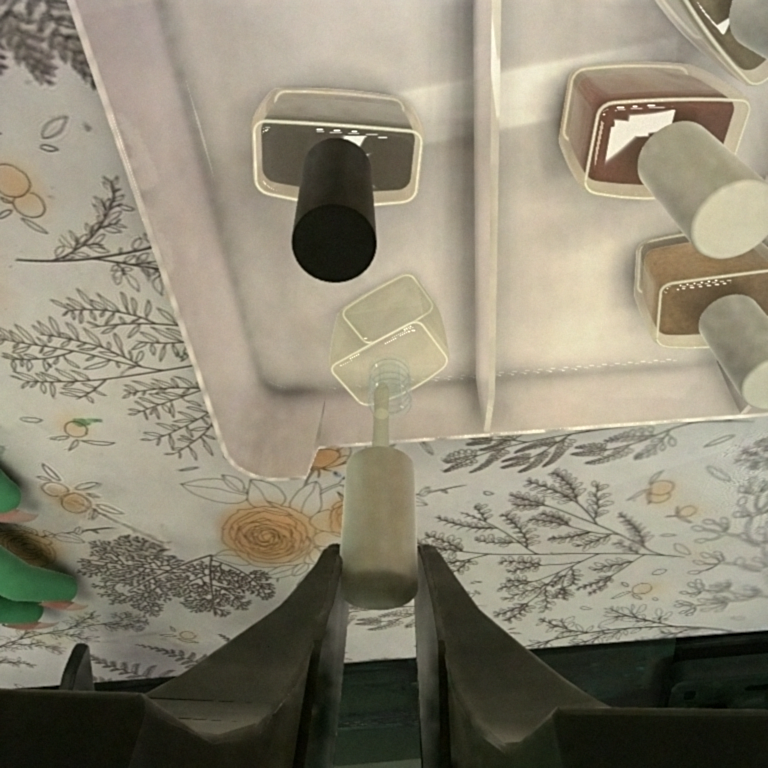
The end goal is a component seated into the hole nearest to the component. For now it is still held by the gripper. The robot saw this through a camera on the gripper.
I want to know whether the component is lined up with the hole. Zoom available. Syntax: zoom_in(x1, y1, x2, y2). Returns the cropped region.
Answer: zoom_in(300, 320, 480, 500)
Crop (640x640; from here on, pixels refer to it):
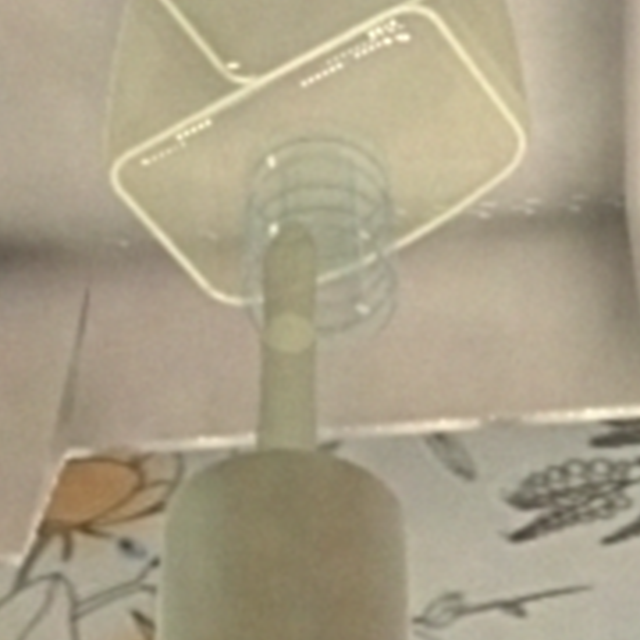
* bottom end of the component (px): [290, 231]
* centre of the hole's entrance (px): [320, 304]
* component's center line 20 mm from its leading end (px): [286, 443]
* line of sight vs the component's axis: 43.6°
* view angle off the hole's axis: 41.0°
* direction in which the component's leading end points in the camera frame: [0.01, -0.69, 0.73]
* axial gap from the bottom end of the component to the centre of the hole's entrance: 0 mm
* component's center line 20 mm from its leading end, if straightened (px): [292, 427]
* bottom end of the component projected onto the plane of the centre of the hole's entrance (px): [290, 227]
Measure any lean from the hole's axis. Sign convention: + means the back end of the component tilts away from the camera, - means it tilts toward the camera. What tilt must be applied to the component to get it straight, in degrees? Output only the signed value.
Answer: -4.3
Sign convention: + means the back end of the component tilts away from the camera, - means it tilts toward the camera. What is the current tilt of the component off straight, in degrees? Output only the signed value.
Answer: +4.3
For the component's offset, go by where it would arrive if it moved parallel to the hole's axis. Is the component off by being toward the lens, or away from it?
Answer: Toward the lens, 7 mm.
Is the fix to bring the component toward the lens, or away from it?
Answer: Away from the lens, 7 mm.
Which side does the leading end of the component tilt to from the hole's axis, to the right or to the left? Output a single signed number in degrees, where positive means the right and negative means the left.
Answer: +1.2
